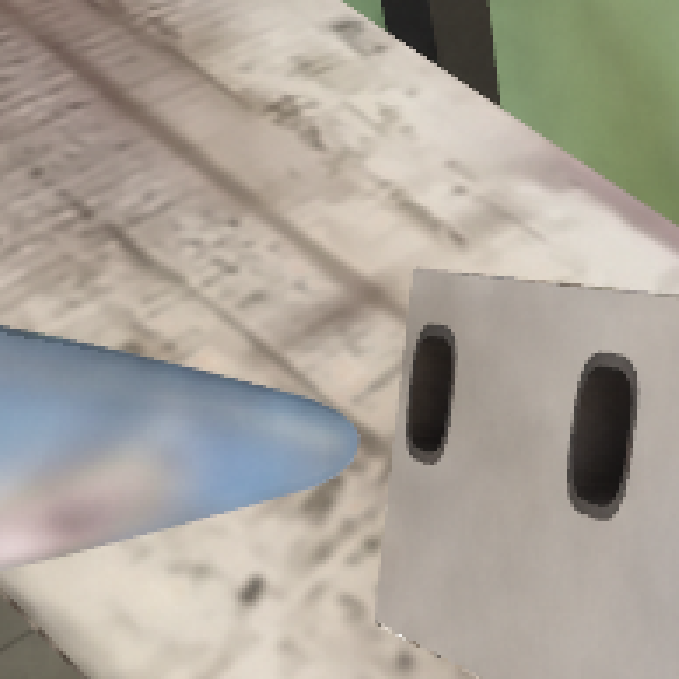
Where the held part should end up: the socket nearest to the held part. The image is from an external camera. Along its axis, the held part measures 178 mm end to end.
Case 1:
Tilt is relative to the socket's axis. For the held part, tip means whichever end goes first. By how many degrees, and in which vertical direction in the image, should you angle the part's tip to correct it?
3° down
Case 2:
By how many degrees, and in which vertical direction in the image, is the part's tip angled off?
3° up
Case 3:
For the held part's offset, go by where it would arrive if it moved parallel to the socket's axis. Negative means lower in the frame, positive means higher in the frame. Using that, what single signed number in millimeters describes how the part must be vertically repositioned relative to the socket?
+2 mm
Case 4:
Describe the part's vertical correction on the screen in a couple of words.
Move it up
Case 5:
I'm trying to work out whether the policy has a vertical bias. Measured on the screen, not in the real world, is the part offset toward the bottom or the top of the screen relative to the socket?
Bottom
